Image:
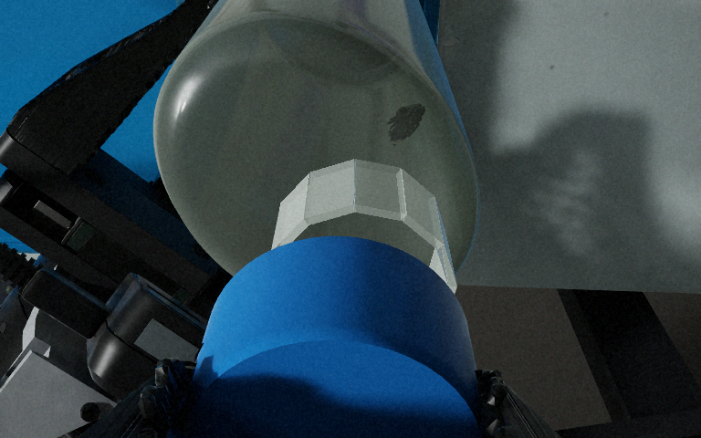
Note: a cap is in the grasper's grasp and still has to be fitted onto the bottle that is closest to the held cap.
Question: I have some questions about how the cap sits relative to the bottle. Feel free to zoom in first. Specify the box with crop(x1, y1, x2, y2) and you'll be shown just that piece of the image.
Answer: crop(130, 48, 520, 438)
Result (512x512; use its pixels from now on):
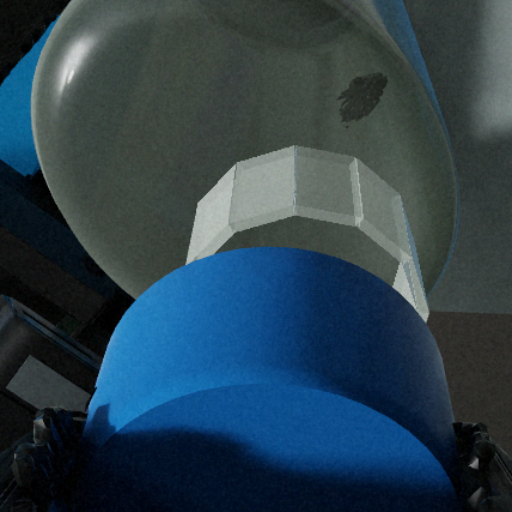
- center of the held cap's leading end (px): [273, 397]
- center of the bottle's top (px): [301, 318]
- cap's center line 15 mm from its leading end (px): [269, 493]
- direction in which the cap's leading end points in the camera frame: [0.02, -0.47, 0.88]
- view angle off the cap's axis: 38 deg
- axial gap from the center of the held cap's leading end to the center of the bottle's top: 18.9 mm
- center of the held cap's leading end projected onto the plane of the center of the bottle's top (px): [276, 304]
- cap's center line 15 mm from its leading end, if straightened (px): [270, 494]

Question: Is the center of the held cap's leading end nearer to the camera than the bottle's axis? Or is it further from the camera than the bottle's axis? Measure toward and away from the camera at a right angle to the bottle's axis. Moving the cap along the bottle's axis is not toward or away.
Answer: nearer

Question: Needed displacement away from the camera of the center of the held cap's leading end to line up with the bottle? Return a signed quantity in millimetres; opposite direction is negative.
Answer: +2.1

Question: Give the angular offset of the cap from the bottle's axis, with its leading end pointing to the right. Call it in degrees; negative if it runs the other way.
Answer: 0

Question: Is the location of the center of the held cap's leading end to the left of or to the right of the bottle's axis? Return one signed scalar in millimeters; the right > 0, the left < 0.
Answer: -3.2

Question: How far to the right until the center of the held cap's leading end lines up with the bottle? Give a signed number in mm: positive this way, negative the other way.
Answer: +3.2
